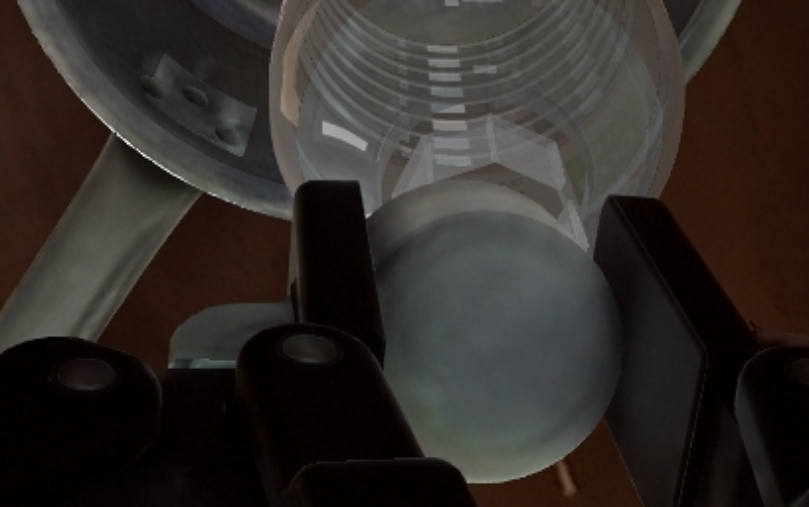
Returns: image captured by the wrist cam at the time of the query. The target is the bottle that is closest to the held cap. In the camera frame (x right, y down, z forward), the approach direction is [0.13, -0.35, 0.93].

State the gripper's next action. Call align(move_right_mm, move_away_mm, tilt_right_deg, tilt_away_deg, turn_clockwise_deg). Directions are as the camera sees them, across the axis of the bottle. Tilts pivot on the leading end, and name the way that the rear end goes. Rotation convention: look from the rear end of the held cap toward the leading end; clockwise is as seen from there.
align(4.5, 2.6, -9, 13, 0)
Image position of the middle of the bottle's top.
[489, 241]
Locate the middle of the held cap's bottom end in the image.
[458, 308]
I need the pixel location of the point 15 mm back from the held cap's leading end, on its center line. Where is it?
[482, 347]
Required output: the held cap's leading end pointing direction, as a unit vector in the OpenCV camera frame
[0.01, -0.12, 0.99]
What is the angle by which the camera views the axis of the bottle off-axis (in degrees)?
26.7 deg
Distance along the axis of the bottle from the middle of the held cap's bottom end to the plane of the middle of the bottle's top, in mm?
21.2 mm
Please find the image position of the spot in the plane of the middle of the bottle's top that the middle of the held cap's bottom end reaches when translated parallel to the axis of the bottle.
[452, 226]
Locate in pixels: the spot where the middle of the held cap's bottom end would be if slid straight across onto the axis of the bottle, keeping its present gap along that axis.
[499, 325]
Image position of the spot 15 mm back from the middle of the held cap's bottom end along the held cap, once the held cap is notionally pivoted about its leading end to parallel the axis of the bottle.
[463, 377]
